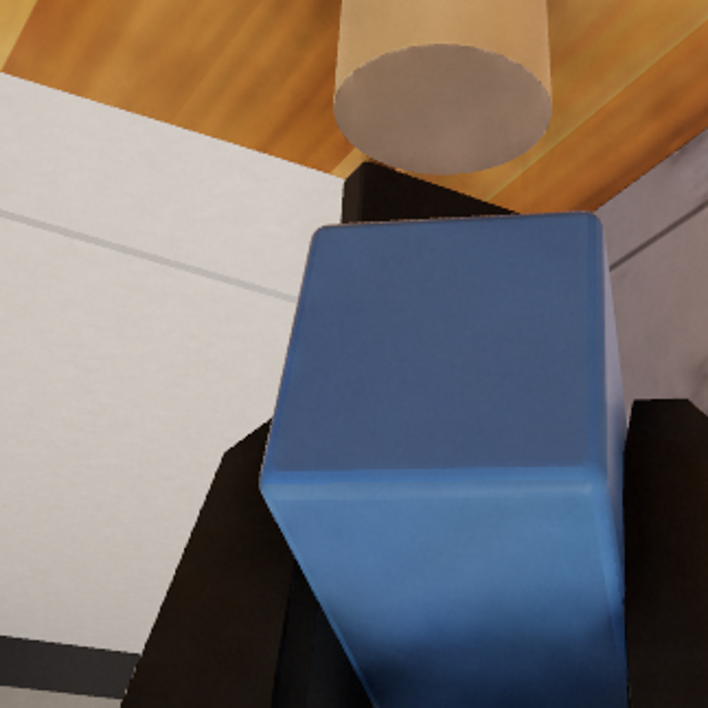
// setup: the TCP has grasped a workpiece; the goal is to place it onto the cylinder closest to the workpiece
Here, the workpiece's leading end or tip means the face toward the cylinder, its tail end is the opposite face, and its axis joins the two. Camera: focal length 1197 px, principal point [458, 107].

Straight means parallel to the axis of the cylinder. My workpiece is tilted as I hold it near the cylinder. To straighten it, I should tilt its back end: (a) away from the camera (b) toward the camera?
a
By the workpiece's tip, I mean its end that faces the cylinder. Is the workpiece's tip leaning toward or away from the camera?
It's leaning away from the camera.
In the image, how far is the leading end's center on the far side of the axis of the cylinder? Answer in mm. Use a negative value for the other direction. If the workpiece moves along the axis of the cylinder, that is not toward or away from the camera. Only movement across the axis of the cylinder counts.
1.8
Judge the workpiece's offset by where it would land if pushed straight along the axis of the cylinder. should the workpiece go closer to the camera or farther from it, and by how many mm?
closer to the camera, 1.8 mm
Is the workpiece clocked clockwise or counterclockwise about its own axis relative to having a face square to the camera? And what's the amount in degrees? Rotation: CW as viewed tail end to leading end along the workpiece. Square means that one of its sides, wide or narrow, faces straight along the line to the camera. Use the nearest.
10.3° counterclockwise
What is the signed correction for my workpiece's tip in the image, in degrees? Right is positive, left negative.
-4.3°
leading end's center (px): [497, 393]
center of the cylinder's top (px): [442, 115]
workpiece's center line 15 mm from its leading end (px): [488, 515]
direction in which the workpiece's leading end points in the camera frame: [0.08, -0.66, 0.74]
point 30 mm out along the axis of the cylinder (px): [440, 325]
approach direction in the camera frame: [0.00, -0.80, 0.60]
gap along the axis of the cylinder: 37.5 mm
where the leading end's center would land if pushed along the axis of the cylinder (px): [492, 123]
